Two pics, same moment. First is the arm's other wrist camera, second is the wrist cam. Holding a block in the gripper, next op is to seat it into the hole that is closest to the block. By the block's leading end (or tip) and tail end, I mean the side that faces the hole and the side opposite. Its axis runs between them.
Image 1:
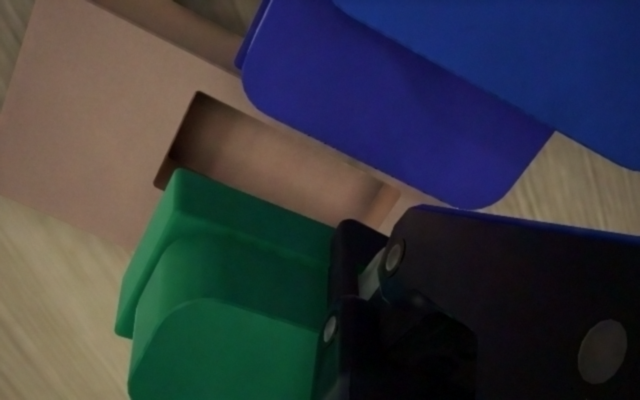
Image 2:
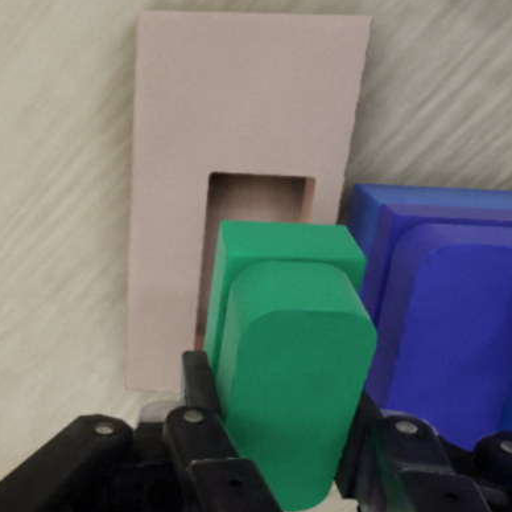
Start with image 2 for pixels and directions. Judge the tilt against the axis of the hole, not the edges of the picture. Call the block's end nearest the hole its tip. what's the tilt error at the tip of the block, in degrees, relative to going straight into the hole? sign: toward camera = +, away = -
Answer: +11°
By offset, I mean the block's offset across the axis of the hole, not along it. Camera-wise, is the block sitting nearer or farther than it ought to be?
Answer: farther
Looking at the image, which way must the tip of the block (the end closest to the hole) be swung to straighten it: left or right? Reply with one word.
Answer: right
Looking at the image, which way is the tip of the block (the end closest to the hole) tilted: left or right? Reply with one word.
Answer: left
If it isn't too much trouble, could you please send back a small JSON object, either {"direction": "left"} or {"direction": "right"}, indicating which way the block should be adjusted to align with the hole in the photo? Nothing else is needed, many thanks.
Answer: {"direction": "left"}
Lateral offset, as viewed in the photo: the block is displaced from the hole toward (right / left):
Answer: Right
